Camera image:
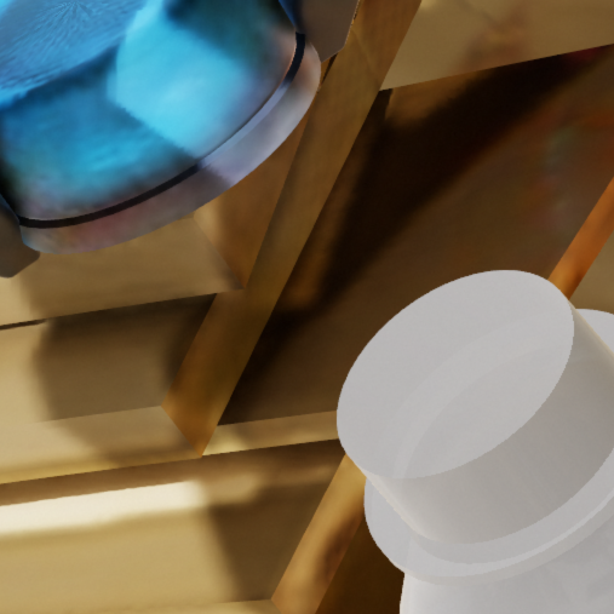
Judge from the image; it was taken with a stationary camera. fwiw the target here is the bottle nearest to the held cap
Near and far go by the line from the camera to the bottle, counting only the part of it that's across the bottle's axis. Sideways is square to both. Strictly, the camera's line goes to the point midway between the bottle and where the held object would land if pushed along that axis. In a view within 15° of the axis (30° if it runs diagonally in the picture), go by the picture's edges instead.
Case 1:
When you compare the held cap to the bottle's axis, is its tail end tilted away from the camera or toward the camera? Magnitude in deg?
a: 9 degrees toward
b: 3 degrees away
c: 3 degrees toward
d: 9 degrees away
d
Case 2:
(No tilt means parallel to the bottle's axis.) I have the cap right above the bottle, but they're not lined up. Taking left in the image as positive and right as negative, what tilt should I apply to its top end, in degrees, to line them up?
5°
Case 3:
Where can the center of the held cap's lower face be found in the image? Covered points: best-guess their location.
[165, 142]
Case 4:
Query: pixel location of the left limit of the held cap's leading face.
[17, 237]
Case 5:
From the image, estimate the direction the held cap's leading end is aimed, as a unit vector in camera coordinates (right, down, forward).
[0.47, 0.73, 0.50]
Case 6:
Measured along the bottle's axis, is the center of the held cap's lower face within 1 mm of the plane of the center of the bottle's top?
no
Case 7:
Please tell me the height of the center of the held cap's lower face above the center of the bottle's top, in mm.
38.9
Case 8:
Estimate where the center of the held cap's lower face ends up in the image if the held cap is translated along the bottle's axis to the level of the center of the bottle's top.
[371, 406]
